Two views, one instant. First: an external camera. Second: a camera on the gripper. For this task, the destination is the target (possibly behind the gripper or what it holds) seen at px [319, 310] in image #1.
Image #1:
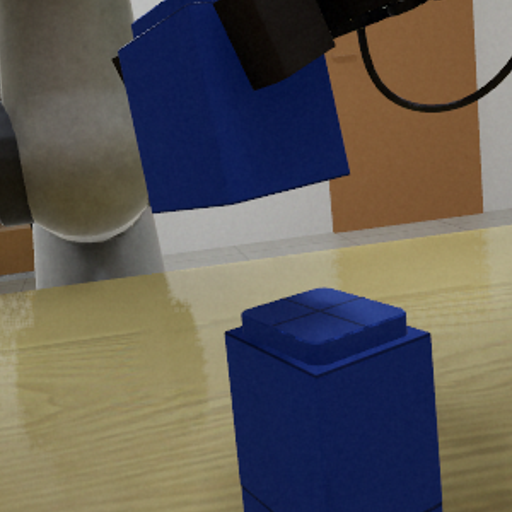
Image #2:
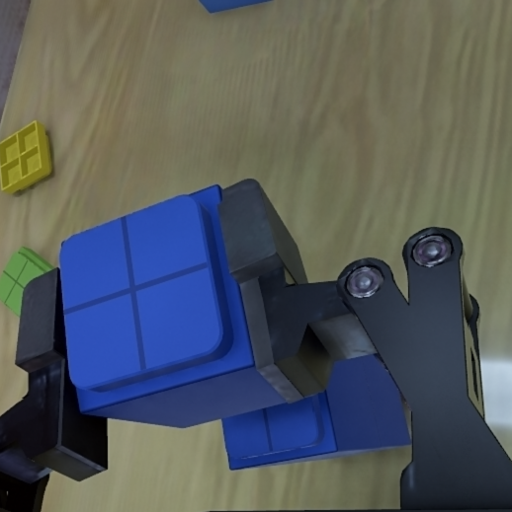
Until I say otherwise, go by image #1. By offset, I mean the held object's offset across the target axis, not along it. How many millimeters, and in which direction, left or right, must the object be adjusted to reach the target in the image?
13.3 mm, right

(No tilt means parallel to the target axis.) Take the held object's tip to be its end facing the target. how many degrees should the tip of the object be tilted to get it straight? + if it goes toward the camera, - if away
-6°

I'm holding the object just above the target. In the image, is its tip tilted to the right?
Yes

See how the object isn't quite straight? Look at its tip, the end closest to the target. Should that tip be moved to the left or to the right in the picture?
Left

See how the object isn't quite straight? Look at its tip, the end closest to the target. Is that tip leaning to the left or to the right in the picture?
Right
